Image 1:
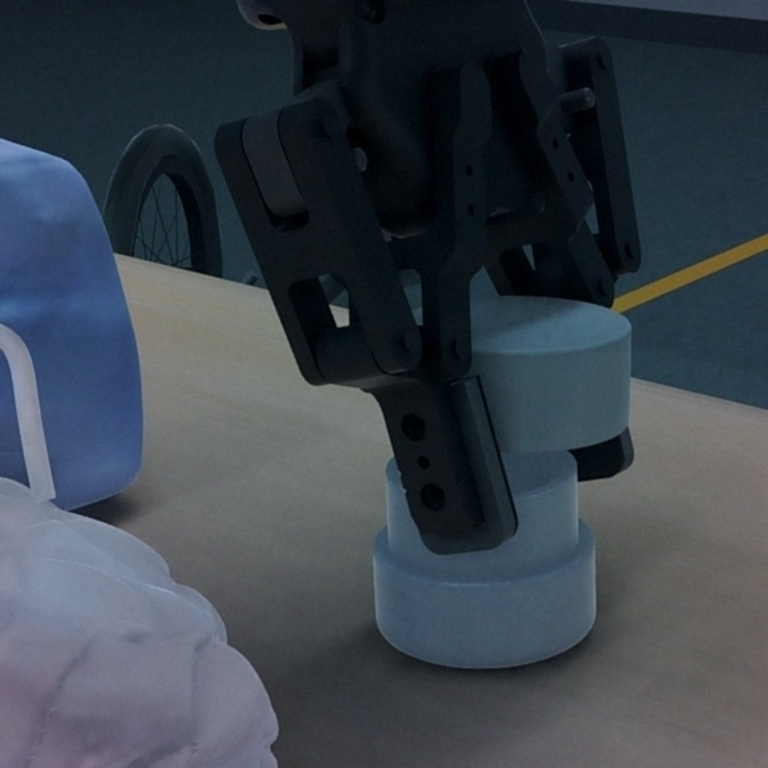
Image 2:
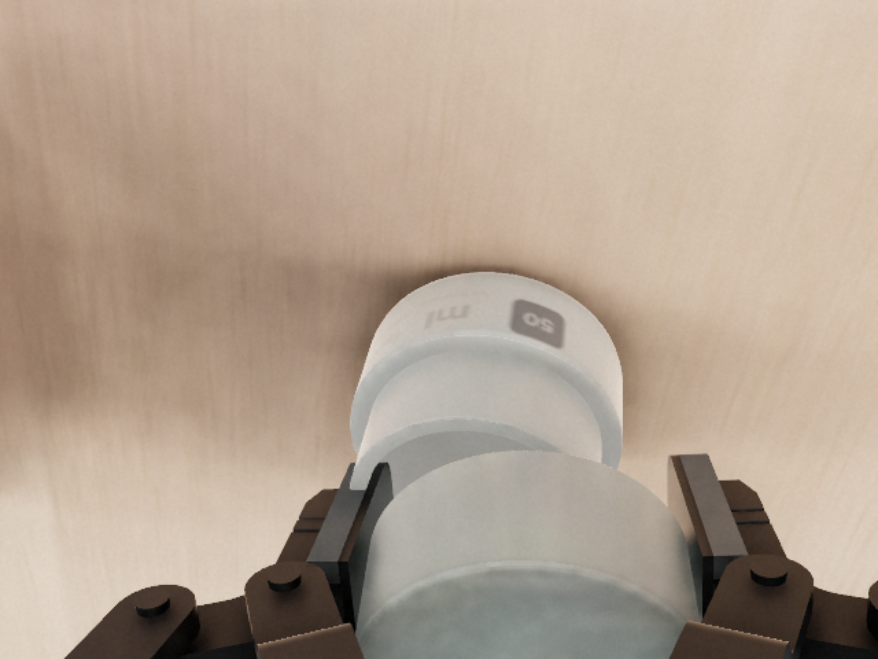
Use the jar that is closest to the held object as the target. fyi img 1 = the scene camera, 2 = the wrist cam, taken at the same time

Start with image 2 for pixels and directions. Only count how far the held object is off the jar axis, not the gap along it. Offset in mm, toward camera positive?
-1.7 mm

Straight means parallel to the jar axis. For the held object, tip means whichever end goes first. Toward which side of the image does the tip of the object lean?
Left

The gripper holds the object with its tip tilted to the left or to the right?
The tip is tilted to the left.

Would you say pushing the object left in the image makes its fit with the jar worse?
No

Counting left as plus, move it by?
10.4 mm

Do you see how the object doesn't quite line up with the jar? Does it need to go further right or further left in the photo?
It needs to go further left.
